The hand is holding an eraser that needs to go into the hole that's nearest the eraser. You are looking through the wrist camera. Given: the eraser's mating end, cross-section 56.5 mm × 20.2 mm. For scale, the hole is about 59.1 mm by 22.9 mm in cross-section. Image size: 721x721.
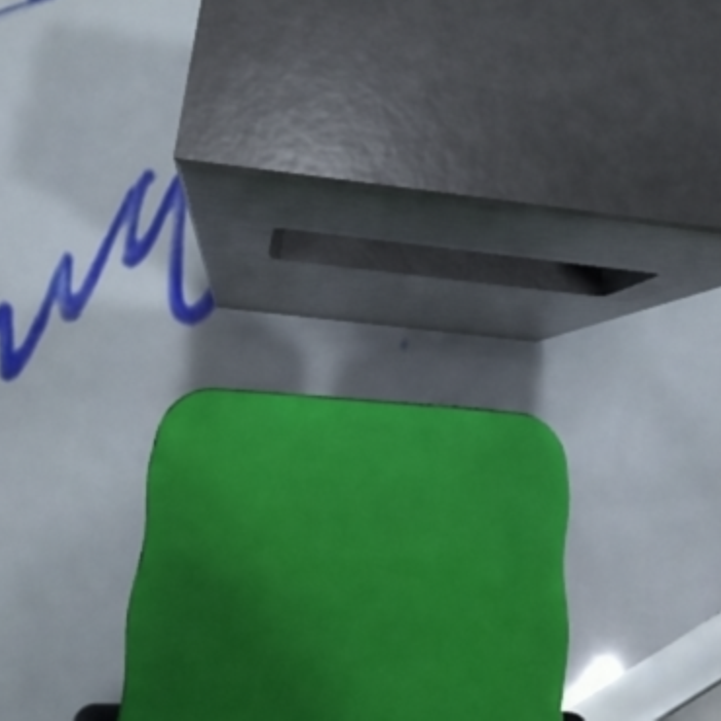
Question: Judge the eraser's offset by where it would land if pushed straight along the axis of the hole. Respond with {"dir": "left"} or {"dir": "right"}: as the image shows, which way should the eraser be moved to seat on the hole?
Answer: {"dir": "right"}
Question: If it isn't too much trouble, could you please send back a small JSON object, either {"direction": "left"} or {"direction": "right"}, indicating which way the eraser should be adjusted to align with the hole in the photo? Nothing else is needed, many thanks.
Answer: {"direction": "right"}
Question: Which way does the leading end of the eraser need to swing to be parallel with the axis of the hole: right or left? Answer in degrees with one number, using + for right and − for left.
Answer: 1
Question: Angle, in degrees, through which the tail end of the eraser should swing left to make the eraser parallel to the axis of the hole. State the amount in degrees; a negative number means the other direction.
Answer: 1
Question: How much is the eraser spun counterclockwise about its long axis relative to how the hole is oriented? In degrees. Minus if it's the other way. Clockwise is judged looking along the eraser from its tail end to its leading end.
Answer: 0
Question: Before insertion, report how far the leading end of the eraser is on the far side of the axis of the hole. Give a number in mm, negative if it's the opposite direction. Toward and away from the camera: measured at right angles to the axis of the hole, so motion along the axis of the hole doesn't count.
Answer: -5.4
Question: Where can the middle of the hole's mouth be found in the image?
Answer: (455, 265)
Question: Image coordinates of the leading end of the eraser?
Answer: (363, 397)
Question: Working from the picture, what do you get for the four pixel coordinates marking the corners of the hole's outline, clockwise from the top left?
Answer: (271, 227), (665, 274), (603, 297), (268, 258)
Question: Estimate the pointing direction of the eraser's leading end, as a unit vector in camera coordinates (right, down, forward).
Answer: [0.07, -0.95, 0.31]
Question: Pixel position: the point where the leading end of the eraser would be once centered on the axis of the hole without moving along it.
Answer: (447, 406)
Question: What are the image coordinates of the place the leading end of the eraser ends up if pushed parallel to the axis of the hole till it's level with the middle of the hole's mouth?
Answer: (376, 252)
